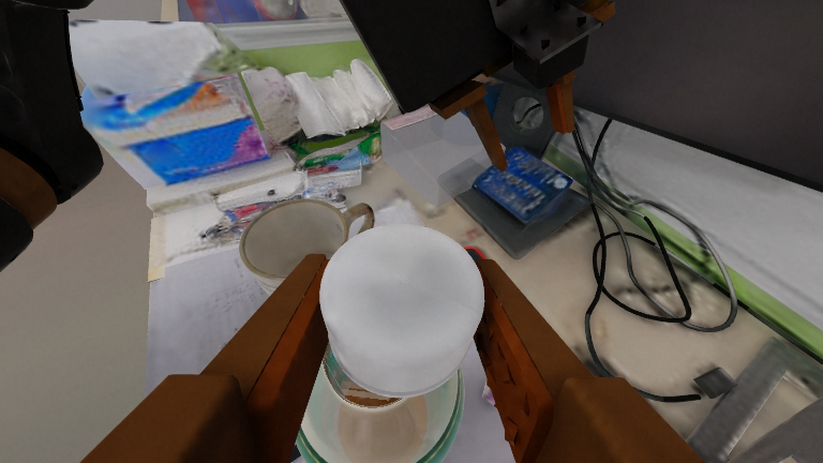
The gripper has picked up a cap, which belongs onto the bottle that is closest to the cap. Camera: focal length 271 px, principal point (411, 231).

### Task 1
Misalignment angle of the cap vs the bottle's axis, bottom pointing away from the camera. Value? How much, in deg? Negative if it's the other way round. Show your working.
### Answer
If it were straight, the cap would be seen about 22° from end-on
It's seen about 26° from end-on
Its top leans 26 - 22 = 4° away from the camera, so its bottom points toward the camera
Answer: -4

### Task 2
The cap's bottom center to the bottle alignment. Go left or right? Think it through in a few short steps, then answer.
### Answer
Bottom at (400, 319), bottle at (375, 332)
Gap along the axis ≈ 4.2 mm
Pushed straight on, it lands at (400, 326)
Its miss has a component of 25.2 px right
Scale that way ≈ 4.39 px/mm
Offset = 25.2 / 4.39 = 5.7 mm
Answer: left

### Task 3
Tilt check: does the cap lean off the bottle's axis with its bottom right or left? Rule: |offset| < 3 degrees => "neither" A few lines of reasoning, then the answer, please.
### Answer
Bottom at (400, 319)
10 mm back along its center line: (402, 295)
If it were straight, that would be at (402, 298)
The difference has a component of 0.2 px left
At about 5.21 px/mm, that's 0.2 / 5.21 = 0.0 mm
Its top leans asin(0.0 / 10) = 0° that way
Answer: neither

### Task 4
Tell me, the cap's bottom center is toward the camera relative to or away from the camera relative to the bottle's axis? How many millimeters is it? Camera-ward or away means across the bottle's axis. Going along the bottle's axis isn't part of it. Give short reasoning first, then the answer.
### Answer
Bottom at (400, 319), bottle at (375, 332)
Gap along the axis ≈ 4.2 mm
Pushed straight on, it lands at (400, 326)
Its miss has a component of 5.6 px away from the camera
Scale that way ≈ 4.37 px/mm
Offset = 5.6 / 4.37 = 1.3 mm
Answer: 1.3 mm away

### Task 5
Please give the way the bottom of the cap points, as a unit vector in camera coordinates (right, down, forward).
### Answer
[-0.06, 0.69, 0.72]

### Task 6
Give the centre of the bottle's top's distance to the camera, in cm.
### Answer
6.6 cm
